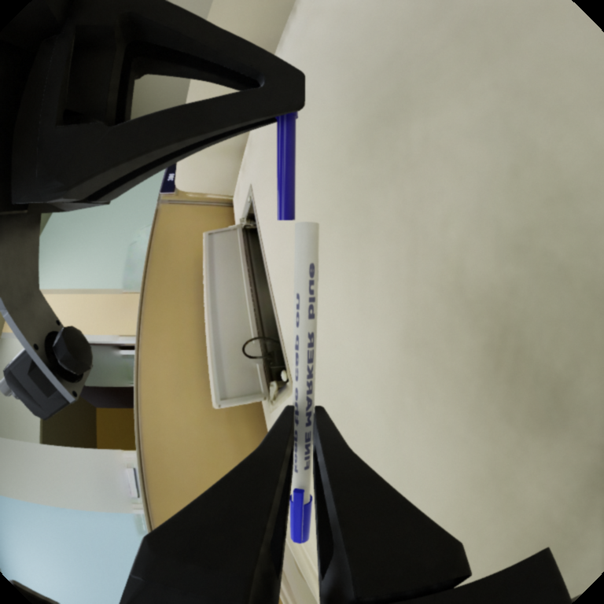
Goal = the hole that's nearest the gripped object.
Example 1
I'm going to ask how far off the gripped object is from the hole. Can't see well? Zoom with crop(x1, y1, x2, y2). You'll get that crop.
crop(240, 150, 350, 260)
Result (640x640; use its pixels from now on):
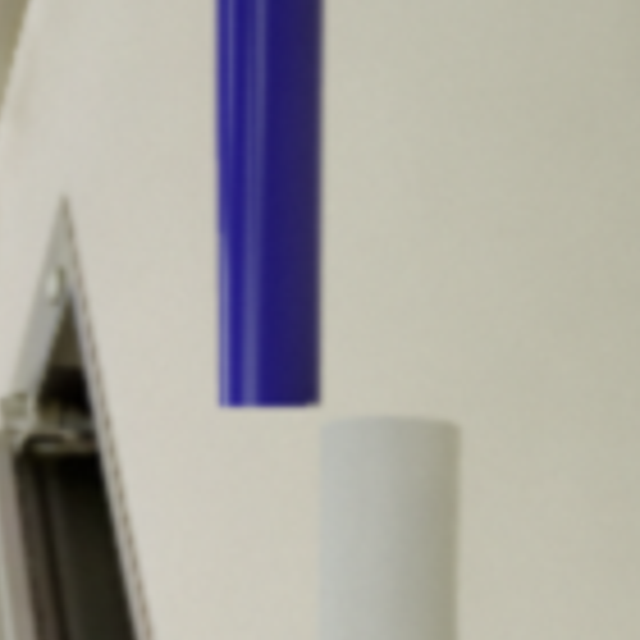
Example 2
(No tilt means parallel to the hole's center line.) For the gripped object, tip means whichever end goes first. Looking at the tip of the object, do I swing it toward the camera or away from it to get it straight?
Toward
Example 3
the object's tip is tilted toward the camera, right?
no
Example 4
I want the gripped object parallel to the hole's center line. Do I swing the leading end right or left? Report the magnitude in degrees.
left, 1 degree
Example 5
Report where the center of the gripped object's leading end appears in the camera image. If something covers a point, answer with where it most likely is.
(270, 405)
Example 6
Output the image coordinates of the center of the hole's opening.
(391, 427)
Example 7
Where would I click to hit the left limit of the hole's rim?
(332, 426)
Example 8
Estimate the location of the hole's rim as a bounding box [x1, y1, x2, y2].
[333, 418, 449, 436]
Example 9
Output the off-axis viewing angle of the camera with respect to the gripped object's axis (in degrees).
88 degrees
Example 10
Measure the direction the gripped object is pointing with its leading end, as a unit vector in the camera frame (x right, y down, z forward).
[0.00, 0.95, 0.32]
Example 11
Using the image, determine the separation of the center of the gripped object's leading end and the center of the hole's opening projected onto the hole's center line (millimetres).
1 mm
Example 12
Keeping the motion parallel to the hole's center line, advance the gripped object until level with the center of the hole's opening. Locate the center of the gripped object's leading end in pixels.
(270, 426)
